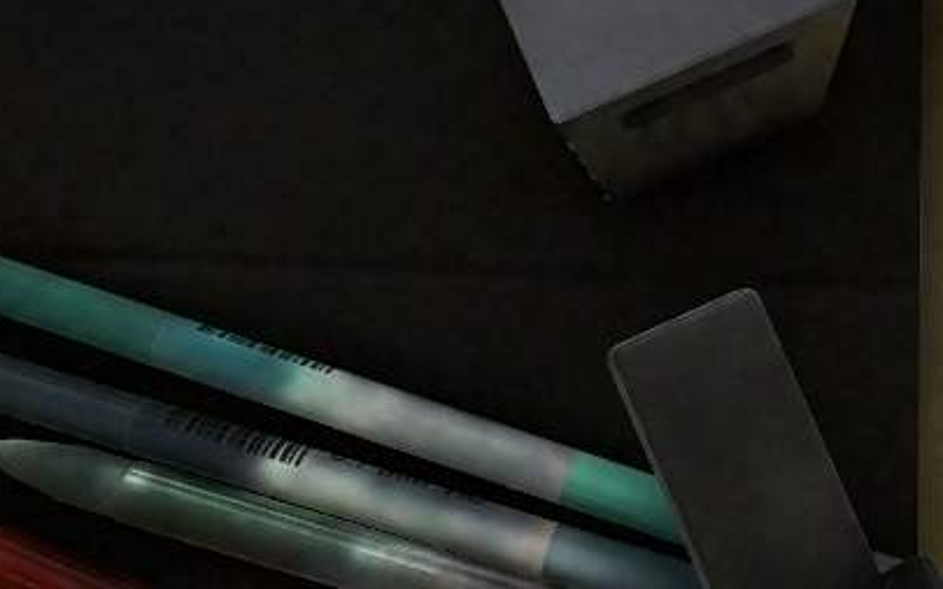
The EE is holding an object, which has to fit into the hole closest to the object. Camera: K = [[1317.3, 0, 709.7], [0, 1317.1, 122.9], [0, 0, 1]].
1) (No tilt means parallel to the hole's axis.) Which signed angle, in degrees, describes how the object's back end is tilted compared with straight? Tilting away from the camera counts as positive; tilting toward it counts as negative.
+5°
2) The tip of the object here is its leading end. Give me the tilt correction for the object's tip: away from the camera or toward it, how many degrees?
Away from the camera, 5°
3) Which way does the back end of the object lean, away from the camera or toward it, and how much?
Away from the camera, 5 degrees.
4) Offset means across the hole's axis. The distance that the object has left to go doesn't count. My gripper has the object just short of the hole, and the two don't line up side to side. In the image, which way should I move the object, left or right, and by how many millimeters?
Right, 14.4 mm
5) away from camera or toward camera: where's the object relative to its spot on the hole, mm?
toward camera, 6.3 mm
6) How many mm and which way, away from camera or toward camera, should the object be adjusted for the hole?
6.3 mm away from the camera.
